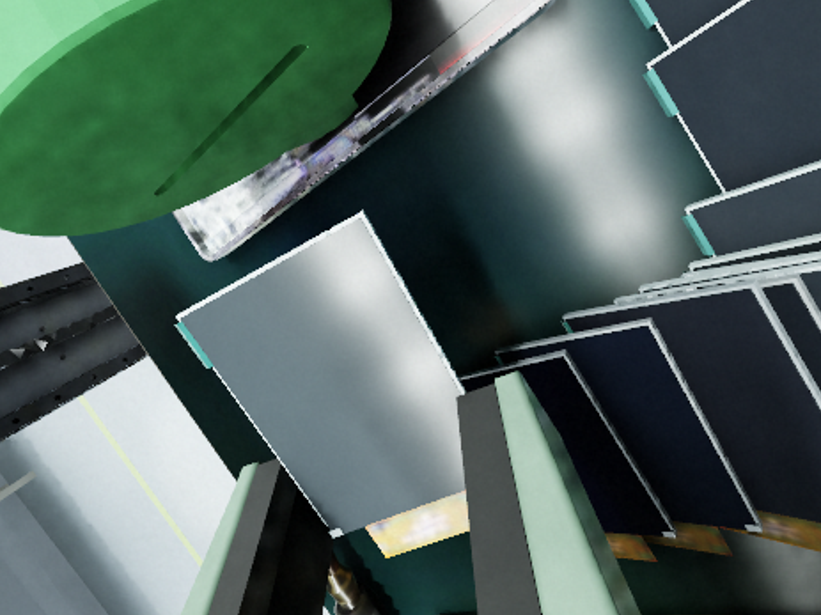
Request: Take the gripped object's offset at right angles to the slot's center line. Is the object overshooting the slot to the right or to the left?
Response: left
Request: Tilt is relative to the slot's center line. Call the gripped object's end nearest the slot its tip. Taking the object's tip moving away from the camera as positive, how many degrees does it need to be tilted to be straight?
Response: 6°
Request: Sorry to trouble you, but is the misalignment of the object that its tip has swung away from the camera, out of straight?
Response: No
